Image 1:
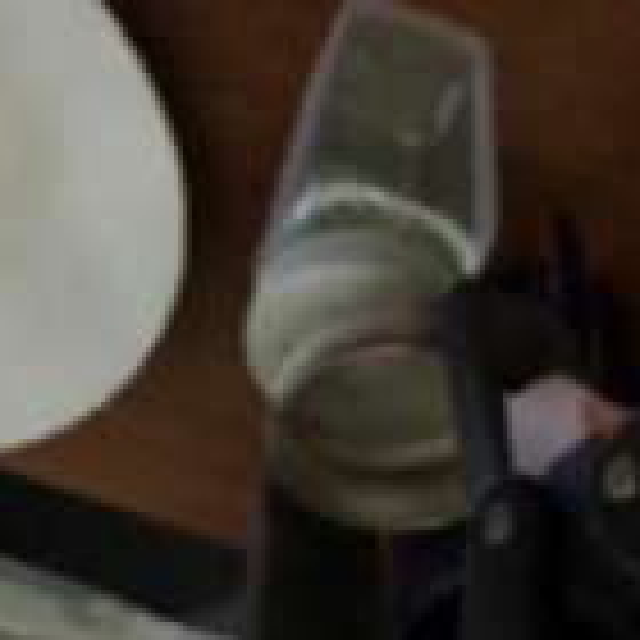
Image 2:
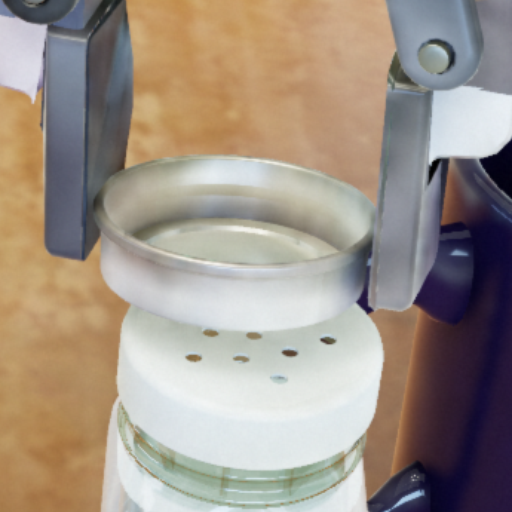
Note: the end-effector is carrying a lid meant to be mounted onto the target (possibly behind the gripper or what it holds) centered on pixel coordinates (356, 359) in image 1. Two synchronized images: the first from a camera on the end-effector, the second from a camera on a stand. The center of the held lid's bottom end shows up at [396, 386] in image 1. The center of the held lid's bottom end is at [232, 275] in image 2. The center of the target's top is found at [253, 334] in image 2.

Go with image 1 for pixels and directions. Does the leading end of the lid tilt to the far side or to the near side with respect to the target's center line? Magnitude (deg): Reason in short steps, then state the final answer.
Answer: Leading end at [396, 386]
10 mm back along its center line: [403, 438]
If it were straight, that would be at [392, 435]
The difference has a component of 1.6 px to the far side
At about 4.48 px/mm, that's 1.6 / 4.48 = 0.4 mm
Its back end leans asin(0.4 / 10) = 2° that way, so its leading end points to the near side
Answer: Near side, 2°
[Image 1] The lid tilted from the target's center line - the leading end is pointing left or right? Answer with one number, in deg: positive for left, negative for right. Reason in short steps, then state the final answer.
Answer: Leading end at [396, 386]
10 mm back along its center line: [403, 438]
If it were straight, that would be at [392, 435]
The difference has a component of 11.2 px right
At about 6.36 px/mm, that's 11.2 / 6.36 = 1.8 mm
Its back end leans asin(1.8 / 10) = 10° that way, so its leading end points left
Answer: 10
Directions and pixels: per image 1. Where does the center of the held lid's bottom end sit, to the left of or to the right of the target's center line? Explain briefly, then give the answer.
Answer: Leading end at [396, 386], target at [356, 359]
Gap along the axis ≈ 6.3 mm
Pushed straight on, it lands at [398, 358]
Its miss has a component of 42.0 px right
Scale that way ≈ 5.76 px/mm
Offset = 42.0 / 5.76 = 7.3 mm
Answer: Right
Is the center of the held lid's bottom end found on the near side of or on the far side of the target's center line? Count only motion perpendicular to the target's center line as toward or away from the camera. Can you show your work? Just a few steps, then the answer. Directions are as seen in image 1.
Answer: Image 1: leading end at [396, 386], target at [356, 359]
Image 2: leading end at [232, 275], target at [253, 334]
Let g be the gap along the axis, d the offset away from image 1's camera, and s the offset to the right in image 1
s ≈ 7.3 mm
In image 1 it looks 3.2 mm out along the axis: 0.72 g + 0.7 d - 0.02 s = 3.2
In image 2 it looks -4.4 mm across the axis (right is positive): 0.92 d - 0.39 s = -4.4
Solving: g = 6.3 mm, d = -1.7 mm
Answer: Near side
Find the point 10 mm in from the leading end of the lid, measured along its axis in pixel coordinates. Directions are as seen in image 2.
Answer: [237, 215]
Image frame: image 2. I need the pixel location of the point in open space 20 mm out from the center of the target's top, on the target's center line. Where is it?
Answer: [267, 226]
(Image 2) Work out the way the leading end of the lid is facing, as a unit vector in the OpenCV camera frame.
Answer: [-0.11, 0.91, 0.39]
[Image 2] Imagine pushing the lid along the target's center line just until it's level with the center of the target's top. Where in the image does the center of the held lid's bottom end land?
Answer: [228, 308]
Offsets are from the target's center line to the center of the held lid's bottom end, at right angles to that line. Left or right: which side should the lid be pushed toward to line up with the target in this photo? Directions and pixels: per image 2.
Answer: right
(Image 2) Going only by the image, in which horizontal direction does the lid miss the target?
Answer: Leftward
